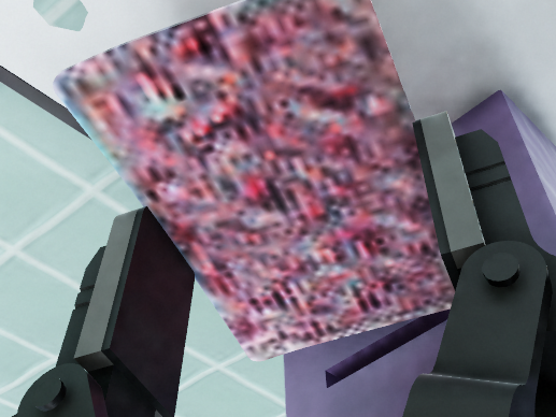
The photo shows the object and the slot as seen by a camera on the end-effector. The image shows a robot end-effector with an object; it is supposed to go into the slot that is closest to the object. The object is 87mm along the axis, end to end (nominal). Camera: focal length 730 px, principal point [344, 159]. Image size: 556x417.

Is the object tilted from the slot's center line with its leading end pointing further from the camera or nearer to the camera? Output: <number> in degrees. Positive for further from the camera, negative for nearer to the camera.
10

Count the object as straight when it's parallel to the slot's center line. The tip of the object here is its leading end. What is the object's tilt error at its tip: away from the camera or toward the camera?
The tip is off by 10° away from the camera.

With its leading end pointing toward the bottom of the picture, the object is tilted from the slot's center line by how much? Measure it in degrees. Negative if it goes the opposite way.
21

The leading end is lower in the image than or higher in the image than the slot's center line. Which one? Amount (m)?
Lower, 0.0075 m

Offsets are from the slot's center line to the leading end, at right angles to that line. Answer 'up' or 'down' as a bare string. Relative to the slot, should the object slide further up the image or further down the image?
up

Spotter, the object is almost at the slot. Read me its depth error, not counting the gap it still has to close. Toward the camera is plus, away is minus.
-3.3 mm

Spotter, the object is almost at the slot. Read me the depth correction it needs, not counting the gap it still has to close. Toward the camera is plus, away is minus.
+3.3 mm
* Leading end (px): [364, 330]
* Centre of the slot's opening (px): [417, 326]
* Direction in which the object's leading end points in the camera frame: [0.34, 0.74, 0.58]
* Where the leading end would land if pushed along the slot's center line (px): [393, 348]
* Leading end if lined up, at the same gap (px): [388, 308]
